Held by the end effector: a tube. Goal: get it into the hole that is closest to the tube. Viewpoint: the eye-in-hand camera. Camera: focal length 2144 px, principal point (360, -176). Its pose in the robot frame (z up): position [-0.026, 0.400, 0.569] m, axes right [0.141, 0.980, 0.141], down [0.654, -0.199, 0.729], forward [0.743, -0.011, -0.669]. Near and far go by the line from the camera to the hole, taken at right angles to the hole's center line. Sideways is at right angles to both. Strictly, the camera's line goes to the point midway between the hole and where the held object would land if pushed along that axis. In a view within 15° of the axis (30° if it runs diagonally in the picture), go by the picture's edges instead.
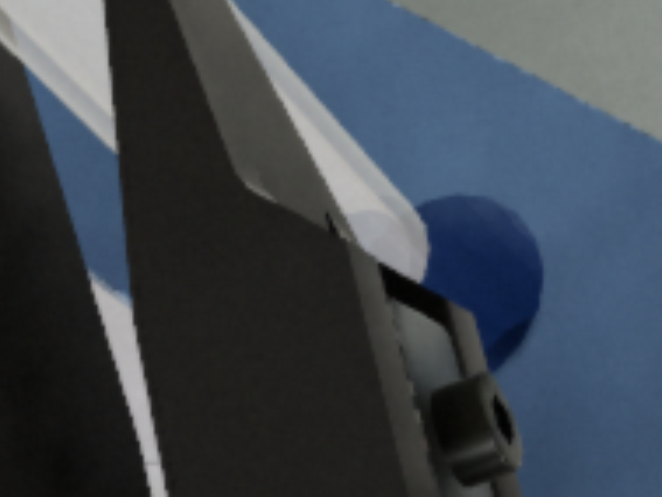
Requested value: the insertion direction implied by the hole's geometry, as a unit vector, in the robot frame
[0.95, 0.31, 0.00]
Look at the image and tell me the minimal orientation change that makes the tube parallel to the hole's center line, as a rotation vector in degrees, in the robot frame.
[-1, 3, 0]
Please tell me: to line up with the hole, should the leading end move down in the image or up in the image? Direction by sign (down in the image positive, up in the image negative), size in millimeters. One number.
-3.5
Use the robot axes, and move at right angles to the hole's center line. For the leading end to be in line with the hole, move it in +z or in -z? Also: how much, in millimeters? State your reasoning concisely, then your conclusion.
Move down in the image ≈ -3.5 mm, along [0.27, -0.81, 0.52]
Move away from the camera ≈ 0.2 mm, along [0.16, -0.49, -0.86]
z: -3.5 × 0.52 + 0.2 × -0.86 = -2.0 mm
Answer: -z, 2.0 mm
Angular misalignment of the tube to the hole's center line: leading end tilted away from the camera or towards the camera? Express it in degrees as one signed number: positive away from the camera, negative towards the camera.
-3
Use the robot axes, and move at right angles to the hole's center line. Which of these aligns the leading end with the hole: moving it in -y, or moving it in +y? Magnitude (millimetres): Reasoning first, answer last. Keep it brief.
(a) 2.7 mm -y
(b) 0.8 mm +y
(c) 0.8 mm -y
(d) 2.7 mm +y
Move down in the image ≈ -3.5 mm, along [0.27, -0.81, 0.52]
Move away from the camera ≈ 0.2 mm, along [0.16, -0.49, -0.86]
y: -3.5 × -0.81 + 0.2 × -0.49 = 2.7 mm
Answer: d
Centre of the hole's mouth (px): (443, 292)
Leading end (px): (353, 266)
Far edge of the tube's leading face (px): (309, 223)
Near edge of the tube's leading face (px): (401, 312)
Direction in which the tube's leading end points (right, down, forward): [0.44, 0.61, 0.66]
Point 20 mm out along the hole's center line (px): (334, 185)
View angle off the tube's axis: 40°
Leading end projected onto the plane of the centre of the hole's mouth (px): (416, 325)
